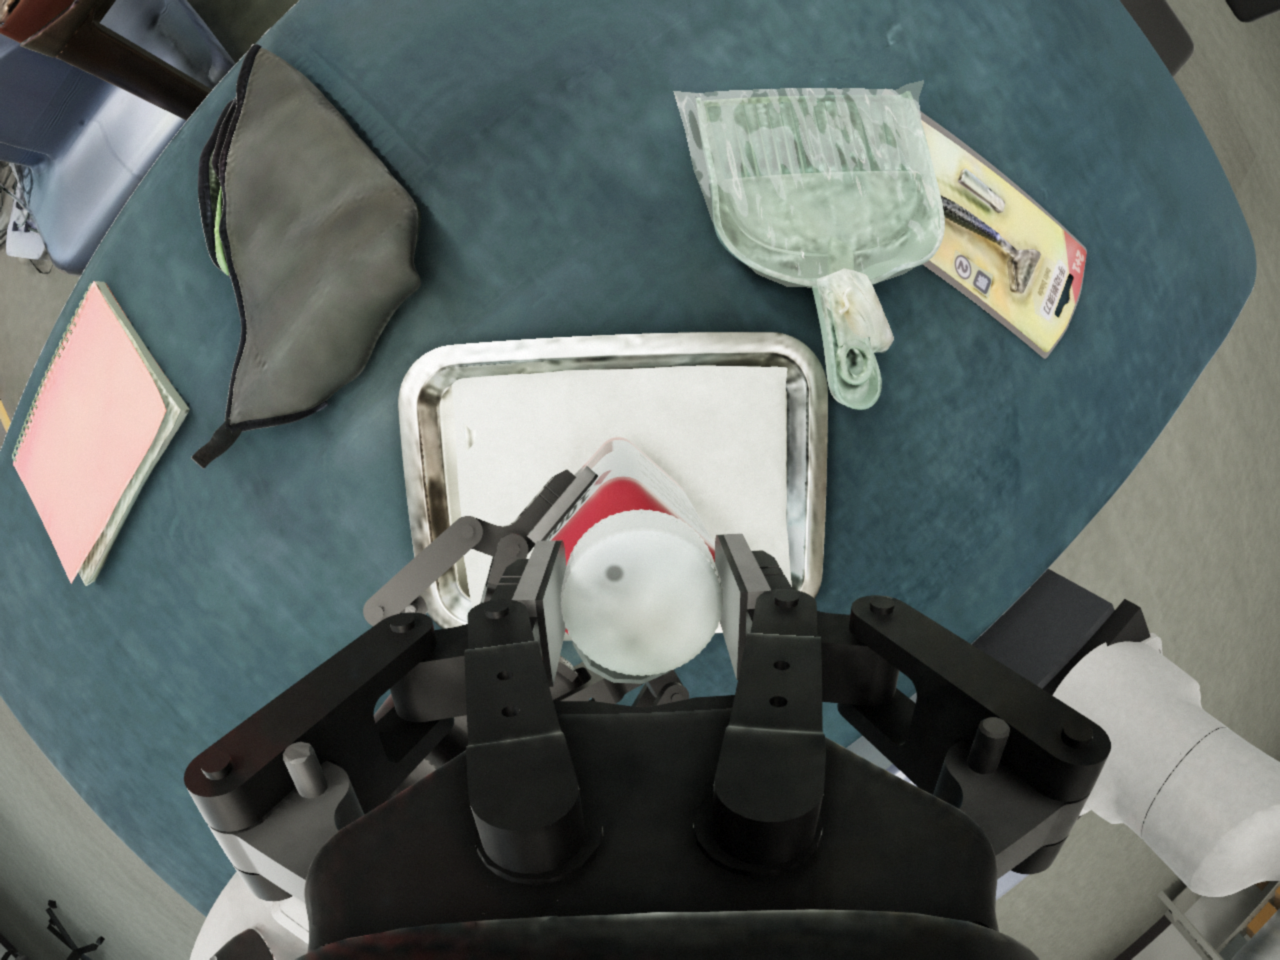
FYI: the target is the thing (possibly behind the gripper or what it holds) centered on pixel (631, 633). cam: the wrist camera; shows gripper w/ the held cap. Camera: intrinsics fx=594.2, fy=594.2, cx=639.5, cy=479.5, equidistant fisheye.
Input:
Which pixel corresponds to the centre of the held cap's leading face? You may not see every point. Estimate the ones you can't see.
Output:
(640, 580)
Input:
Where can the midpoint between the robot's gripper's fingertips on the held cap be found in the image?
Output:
(641, 579)
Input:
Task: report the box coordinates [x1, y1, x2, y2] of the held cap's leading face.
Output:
[566, 508, 715, 646]
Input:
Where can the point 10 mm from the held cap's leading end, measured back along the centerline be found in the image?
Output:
(641, 595)
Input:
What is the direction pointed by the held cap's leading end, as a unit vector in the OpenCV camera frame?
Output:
[-0.03, -0.21, 0.98]
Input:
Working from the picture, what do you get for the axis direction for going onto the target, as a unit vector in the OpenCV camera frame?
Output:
[-0.04, -0.20, 0.98]
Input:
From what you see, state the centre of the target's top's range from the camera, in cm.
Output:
17.5 cm
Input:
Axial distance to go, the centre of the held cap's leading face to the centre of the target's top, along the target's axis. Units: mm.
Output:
5.5 mm
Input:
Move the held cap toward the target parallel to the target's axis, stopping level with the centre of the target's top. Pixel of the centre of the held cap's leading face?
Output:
(639, 573)
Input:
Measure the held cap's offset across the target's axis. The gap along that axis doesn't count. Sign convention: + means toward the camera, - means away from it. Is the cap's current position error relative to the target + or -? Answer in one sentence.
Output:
The error is +.
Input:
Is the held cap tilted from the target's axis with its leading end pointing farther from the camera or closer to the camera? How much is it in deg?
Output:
1° closer
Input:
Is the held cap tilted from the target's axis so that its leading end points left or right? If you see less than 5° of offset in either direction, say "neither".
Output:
neither
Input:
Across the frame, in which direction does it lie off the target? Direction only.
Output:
right
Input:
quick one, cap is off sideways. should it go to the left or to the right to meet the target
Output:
to the left
